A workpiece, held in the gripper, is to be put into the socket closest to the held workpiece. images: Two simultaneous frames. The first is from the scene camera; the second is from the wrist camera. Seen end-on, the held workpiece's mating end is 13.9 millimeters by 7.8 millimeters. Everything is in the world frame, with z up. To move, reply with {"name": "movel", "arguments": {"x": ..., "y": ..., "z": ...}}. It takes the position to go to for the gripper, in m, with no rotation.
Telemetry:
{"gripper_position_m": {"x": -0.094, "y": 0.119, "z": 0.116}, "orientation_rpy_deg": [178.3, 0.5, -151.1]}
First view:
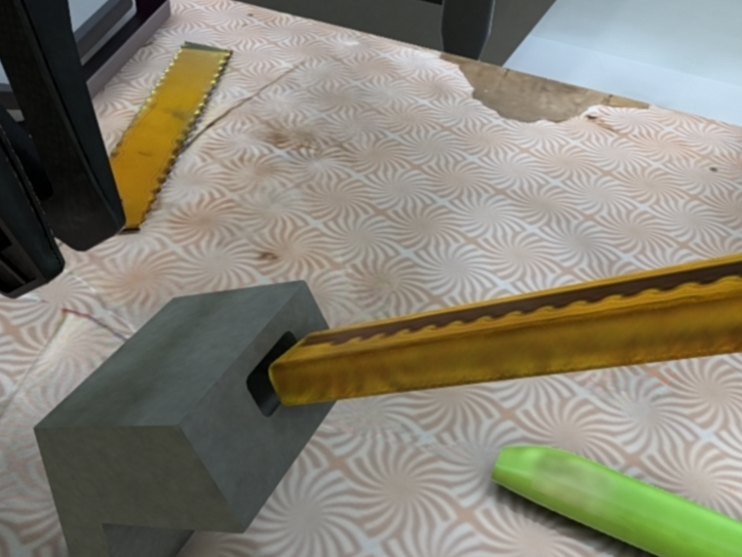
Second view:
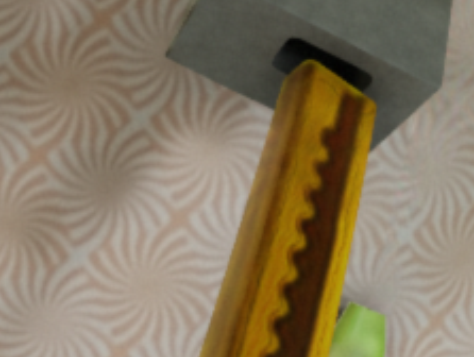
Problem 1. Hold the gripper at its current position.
{"name": "movel", "arguments": {"x": -0.094, "y": 0.119, "z": 0.116}}
